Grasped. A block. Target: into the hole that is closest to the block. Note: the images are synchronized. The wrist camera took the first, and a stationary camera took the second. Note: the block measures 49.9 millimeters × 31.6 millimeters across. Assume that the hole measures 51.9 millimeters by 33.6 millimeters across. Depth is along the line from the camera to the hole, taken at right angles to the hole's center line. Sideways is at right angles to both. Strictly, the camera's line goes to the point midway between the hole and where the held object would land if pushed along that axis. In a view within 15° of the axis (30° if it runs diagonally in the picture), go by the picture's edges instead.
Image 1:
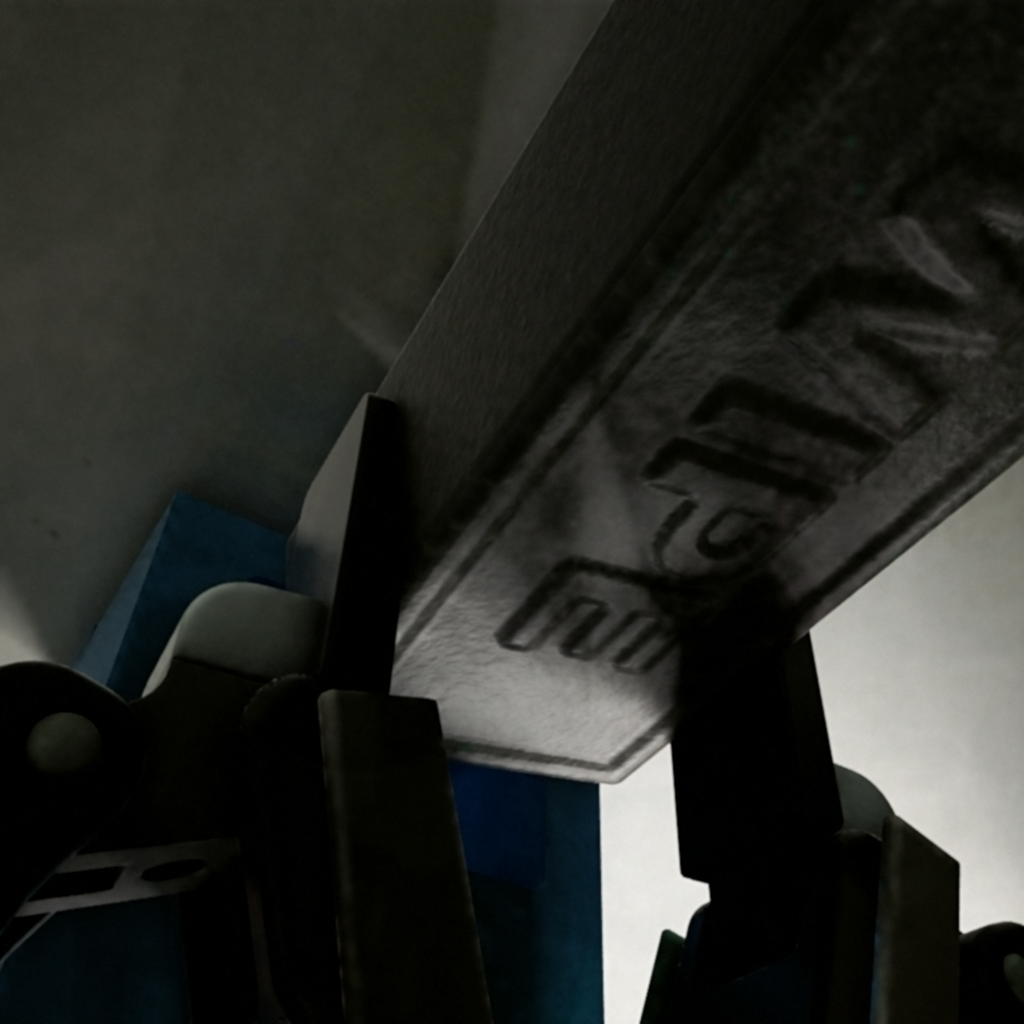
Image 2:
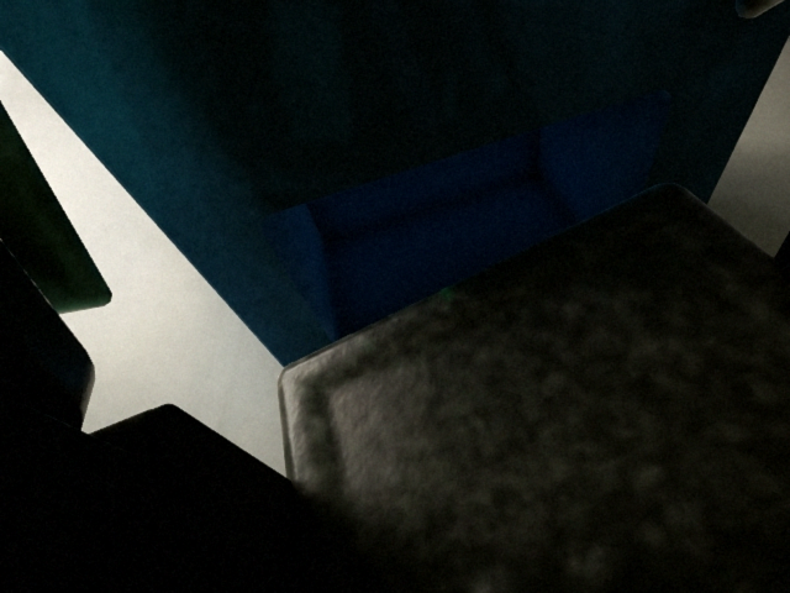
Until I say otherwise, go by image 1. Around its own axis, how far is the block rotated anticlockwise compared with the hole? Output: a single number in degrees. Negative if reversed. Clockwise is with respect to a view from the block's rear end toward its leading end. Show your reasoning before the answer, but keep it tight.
Across its leading end, its midline runs from [281, 635] to [598, 694]
Matched to the hole, that would run from [285, 608] to [601, 720]
So it's rolled about 10° anticlockwise
Final answer: 10

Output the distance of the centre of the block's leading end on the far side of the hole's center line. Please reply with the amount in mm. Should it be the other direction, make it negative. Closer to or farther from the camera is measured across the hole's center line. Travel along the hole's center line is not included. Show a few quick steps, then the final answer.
Image 1: leading end at [452, 667], hole at [394, 730]
Image 2: leading end at [484, 335], hole at [471, 251]
Let g be the gap along the axis, d the offset away from image 1's camera, and s the offset downward in image 1
s ≈ -0.8 mm
In image 1 it looks 11.5 mm out along the axis: 0.63 g + 0.78 d = 11.5
In image 2 it looks -3.6 mm across the axis (right is positive): -0.73 d - 0.68 s = -3.6
Solving: g = 11.2 mm, d = 5.7 mm
Final answer: 5.7

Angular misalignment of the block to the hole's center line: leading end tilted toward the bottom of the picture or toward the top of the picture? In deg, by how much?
Down, 4°

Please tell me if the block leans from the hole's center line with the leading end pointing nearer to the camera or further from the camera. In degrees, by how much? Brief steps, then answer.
If it were straight, the block would be seen about 43° from end-on
It's seen about 43° from end-on
Its rear end leans 43 - 43 = 0°
Final answer: 0°
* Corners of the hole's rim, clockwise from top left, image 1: [248, 570], [548, 692], [544, 894], [190, 780]
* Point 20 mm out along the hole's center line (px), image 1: [466, 662]
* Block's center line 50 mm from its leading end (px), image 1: [659, 431]
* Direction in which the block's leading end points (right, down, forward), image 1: [-0.49, 0.61, 0.63]
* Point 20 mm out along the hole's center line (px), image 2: [528, 365]
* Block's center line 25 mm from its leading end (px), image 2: [583, 527]
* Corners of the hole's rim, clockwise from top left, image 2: [253, 219], [677, 84], [616, 273], [341, 357]
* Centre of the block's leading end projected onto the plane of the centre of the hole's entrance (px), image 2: [459, 279]
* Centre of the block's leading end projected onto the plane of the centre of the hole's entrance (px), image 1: [413, 704]

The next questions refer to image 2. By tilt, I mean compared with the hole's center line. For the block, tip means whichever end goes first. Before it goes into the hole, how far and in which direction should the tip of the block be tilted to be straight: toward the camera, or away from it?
2° away from the camera

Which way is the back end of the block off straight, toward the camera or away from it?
Away from the camera, by 2°.

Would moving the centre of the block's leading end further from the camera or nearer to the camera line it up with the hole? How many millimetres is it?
Nearer, 4.7 mm

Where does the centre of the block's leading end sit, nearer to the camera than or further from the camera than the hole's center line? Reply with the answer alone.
Further
